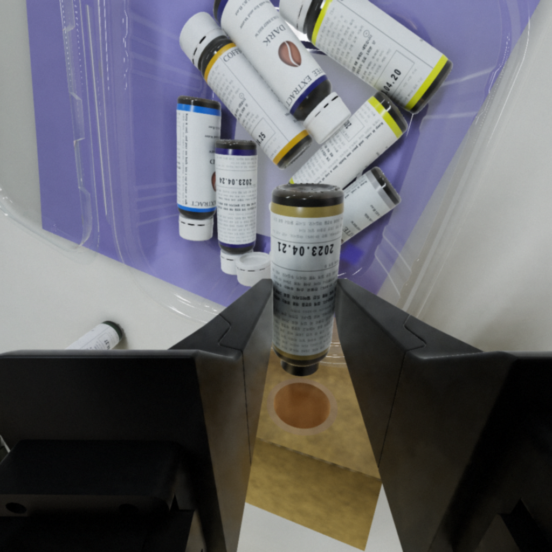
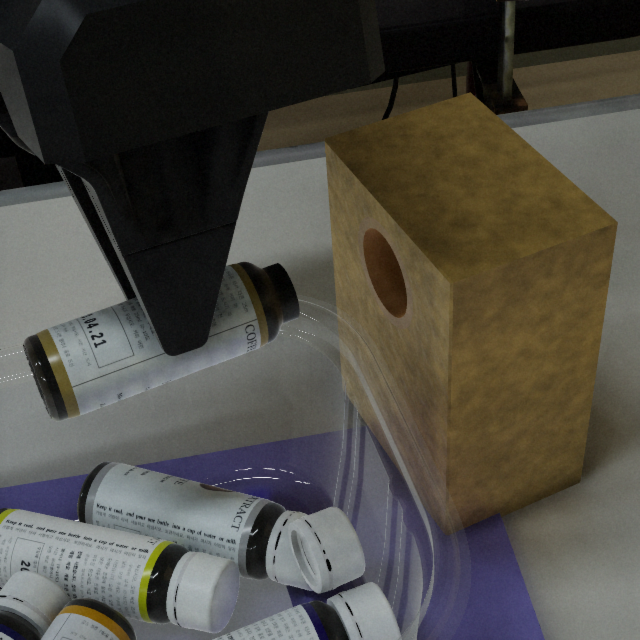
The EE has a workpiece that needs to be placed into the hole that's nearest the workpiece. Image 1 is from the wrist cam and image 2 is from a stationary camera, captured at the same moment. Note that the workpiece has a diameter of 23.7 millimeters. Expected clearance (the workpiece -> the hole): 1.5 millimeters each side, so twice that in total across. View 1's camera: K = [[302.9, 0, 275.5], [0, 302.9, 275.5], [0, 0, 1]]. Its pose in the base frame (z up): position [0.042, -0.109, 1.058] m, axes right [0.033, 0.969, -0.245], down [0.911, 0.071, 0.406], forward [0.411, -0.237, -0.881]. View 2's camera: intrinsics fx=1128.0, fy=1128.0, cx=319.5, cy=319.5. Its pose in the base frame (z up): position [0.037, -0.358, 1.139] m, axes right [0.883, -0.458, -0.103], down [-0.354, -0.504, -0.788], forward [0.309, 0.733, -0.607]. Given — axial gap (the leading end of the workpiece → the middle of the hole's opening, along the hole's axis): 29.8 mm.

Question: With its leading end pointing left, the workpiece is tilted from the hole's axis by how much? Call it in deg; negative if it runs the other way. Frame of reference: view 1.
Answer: -1

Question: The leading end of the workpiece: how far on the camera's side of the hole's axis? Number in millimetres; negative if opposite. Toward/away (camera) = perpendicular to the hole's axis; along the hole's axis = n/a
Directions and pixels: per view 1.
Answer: 6

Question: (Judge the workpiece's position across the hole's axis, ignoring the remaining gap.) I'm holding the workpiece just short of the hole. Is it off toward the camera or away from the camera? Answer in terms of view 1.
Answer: It's off toward the camera.
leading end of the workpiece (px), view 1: (300, 362)
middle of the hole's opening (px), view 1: (301, 403)
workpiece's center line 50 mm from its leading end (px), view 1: (305, 246)
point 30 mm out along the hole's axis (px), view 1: (305, 352)
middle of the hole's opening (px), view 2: (384, 273)
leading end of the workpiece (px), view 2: (287, 290)
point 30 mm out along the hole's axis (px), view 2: (287, 308)
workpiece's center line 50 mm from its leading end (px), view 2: (111, 354)
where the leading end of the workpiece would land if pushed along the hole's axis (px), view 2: (384, 256)
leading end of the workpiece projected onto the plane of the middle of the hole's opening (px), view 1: (297, 414)
